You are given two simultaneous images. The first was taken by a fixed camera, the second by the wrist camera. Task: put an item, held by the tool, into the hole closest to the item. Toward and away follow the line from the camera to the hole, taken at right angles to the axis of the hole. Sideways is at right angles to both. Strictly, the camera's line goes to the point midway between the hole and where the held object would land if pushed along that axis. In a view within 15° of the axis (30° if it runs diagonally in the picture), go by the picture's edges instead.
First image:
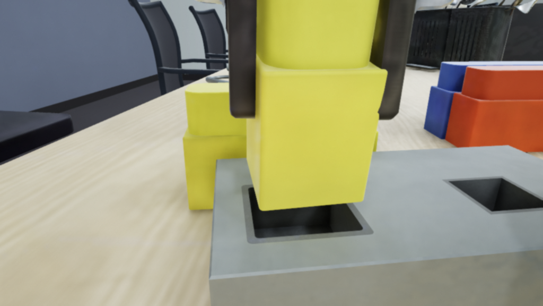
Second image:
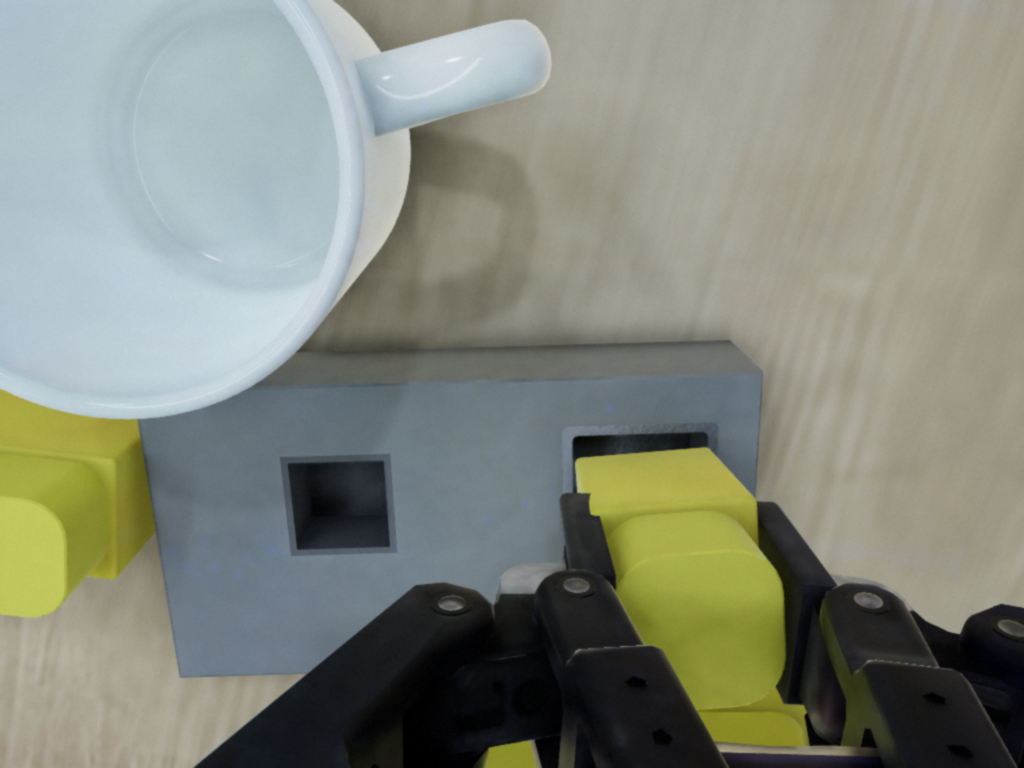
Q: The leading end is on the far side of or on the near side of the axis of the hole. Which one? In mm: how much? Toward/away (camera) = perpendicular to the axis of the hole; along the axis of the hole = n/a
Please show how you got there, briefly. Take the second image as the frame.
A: The second image: leading end at (646, 517), hole at (639, 496)
The first image: leading end at (299, 177), hole at (299, 206)
Let g be the gap along the axis, d the offset away from the second image's camera, and s the offset to the right in the second image
s ≈ -0.1 mm
In the second image it looks 5.0 mm out along the axis: 0.44 g + 0.9 d = 5.0
In the first image it looks 9.1 mm out along the axis: 0.87 g + 0.42 d - 0.27 s = 9.1
Solving: g = 10.1 mm, d = 0.6 mm
So: 0.6 mm to the far side
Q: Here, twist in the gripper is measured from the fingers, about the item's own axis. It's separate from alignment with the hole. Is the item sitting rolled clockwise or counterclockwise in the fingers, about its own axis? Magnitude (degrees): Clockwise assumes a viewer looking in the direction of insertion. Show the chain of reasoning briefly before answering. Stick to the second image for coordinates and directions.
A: Across its leading end, its midline runs from (579, 523) to (713, 512)
Square in the fingers, that would run from (579, 514) to (713, 520)
So it's rolled about 7° counterclockwise
So: 7° counterclockwise
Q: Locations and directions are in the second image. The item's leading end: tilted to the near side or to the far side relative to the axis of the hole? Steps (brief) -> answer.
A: Leading end at (646, 517)
50 mm back along its center line: (690, 610)
If it were straight, that would be at (693, 643)
The difference has a component of 31.4 px to the near side
At about 4.96 px/mm, that's 31.4 / 4.96 = 6.3 mm
Its back end leans asin(6.3 / 50) = 7° that way, so its leading end points to the far side
So: far side
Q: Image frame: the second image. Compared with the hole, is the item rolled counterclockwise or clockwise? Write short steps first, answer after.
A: Across its leading end, its midline runs from (579, 523) to (713, 512)
Matched to the hole, that would run from (579, 519) to (713, 515)
So it's rolled about 3° counterclockwise
So: counterclockwise
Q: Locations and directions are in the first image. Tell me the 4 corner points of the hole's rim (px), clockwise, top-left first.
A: (247, 187), (331, 182), (364, 230), (255, 238)
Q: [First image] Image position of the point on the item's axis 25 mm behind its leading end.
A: (305, 104)
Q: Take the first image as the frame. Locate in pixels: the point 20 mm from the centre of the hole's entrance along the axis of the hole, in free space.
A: (301, 149)
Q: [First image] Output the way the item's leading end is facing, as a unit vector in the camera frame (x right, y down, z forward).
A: [-0.03, 0.88, 0.47]
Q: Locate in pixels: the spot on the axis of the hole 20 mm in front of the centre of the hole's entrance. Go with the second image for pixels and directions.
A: (653, 534)
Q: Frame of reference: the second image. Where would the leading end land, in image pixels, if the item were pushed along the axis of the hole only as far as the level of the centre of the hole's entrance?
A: (639, 498)
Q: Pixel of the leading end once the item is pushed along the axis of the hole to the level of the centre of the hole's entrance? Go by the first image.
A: (298, 205)
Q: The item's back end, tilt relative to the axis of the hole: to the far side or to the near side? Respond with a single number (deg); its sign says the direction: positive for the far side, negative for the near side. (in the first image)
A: -7
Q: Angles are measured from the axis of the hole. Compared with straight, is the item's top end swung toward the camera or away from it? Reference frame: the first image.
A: The top end is swung toward the camera.
